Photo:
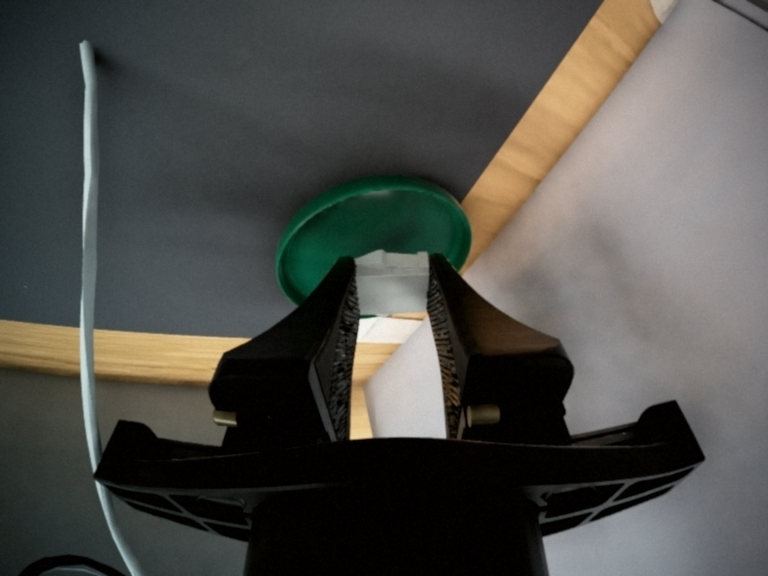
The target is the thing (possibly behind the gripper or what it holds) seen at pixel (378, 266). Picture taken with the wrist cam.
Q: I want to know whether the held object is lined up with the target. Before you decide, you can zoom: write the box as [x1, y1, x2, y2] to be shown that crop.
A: [170, 60, 540, 430]
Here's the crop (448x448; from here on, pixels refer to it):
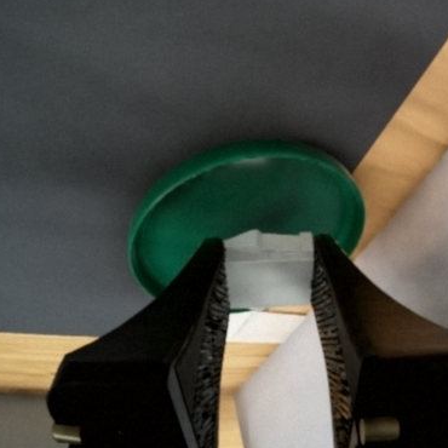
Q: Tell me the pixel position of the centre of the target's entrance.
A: [251, 249]
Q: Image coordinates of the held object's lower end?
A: [267, 262]
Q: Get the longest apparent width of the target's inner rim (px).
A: 234 px
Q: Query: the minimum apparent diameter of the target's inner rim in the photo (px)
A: 146 px
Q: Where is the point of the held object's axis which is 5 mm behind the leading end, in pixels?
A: [268, 275]
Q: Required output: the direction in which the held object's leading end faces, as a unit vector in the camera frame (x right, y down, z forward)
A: [-0.01, -0.76, 0.64]
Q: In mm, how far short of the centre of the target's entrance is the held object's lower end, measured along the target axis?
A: 16.8 mm
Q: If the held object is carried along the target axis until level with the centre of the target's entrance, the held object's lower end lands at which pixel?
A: [255, 223]
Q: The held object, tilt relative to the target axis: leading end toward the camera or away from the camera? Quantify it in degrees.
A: Away, 7.6°
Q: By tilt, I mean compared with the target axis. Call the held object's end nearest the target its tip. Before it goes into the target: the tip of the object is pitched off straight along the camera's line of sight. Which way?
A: Away from the lens
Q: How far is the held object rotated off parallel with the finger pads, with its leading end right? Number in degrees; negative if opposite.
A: -0.1
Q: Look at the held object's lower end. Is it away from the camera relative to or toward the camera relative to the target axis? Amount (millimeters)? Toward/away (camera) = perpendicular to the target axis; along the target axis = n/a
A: Toward, 13.5 mm
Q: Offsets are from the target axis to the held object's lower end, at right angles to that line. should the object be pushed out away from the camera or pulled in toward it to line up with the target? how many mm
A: pushed out away from the camera, 13.5 mm
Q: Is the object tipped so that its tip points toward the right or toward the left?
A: Its tip points toward the right.
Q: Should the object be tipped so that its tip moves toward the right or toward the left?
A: Its tip should move toward the left.
